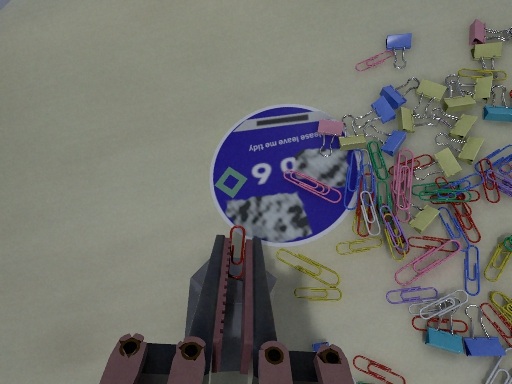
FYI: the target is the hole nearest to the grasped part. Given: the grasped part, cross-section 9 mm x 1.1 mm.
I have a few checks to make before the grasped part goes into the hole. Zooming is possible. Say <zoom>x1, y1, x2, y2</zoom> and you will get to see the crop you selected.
<zoom>200, 220, 300, 320</zoom>
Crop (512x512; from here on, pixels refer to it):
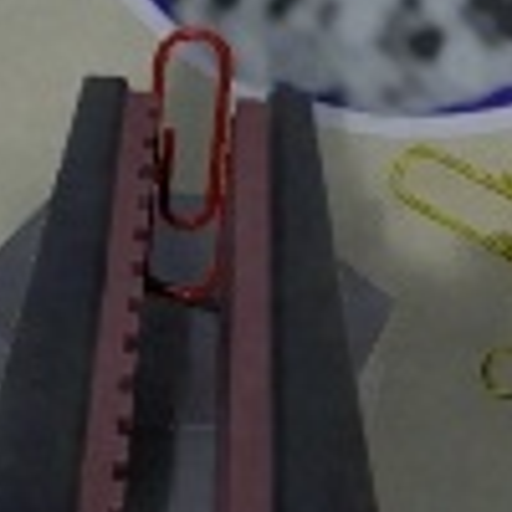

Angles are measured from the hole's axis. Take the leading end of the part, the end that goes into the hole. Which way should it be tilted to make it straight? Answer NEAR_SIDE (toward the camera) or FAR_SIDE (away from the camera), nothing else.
NEAR_SIDE

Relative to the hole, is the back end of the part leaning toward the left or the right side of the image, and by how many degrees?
Toward the left side, 3 degrees

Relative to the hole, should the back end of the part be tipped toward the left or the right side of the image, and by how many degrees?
Toward the right side, 3 degrees

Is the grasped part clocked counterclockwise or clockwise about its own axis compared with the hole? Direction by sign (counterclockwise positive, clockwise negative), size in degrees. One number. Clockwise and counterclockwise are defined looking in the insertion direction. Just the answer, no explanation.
23

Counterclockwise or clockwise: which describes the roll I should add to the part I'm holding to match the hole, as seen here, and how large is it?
Clockwise, 23°.

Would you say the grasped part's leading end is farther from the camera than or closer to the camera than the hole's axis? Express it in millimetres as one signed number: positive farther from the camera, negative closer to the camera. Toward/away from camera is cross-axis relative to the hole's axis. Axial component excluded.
-5.9

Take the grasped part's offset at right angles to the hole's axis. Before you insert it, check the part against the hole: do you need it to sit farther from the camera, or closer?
Farther

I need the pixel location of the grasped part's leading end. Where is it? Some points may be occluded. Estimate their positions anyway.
(179, 299)

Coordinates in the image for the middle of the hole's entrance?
(180, 295)

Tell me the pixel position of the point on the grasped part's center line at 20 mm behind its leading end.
(193, 144)

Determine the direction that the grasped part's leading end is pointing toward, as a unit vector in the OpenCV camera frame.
[-0.10, 0.88, 0.46]

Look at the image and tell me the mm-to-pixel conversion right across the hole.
9.3

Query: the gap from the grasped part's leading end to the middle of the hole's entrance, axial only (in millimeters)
3.5

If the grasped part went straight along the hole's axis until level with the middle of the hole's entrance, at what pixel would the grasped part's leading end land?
(174, 328)
